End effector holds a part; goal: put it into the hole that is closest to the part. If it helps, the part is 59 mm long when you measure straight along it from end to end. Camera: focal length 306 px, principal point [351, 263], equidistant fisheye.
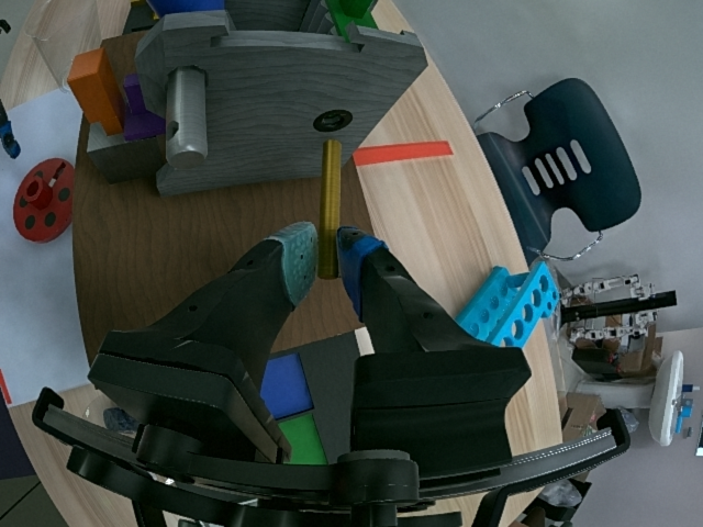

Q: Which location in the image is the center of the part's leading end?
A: [332, 143]

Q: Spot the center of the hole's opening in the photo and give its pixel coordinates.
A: [333, 121]

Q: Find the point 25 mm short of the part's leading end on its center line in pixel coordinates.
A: [330, 194]

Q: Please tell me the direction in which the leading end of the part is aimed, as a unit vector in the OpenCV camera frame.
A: [0.00, -0.98, 0.22]

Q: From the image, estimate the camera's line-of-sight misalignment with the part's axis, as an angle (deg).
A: 55

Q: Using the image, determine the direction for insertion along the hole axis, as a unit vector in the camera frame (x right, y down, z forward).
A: [-0.22, -0.97, 0.10]

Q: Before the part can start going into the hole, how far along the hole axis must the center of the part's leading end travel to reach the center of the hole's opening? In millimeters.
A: 9.3 mm

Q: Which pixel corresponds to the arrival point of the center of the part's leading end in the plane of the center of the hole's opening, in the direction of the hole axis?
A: [327, 126]

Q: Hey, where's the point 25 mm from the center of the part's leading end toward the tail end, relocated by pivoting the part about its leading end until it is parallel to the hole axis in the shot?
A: [344, 195]

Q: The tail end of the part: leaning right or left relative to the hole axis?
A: left

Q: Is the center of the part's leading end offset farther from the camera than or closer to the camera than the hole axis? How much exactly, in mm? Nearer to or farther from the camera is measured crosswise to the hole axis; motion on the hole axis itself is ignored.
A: 3.8 mm farther

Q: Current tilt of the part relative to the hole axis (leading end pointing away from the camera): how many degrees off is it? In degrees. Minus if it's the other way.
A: +8

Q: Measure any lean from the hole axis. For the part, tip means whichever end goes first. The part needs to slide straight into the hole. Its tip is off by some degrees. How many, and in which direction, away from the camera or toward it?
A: 8 degrees, away from the camera.

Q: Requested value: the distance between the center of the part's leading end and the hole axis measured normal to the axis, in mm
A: 4.7
